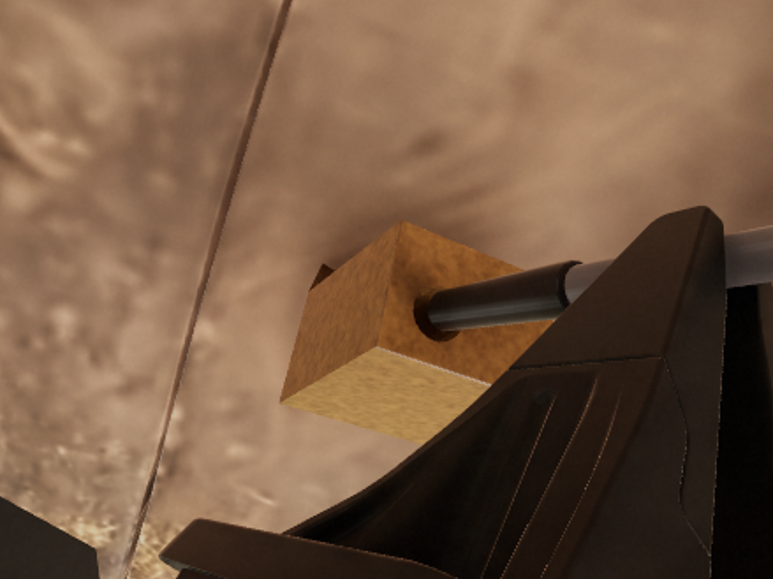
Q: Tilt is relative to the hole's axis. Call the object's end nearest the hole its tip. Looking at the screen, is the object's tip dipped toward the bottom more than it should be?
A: No
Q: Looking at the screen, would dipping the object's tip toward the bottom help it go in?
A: Yes
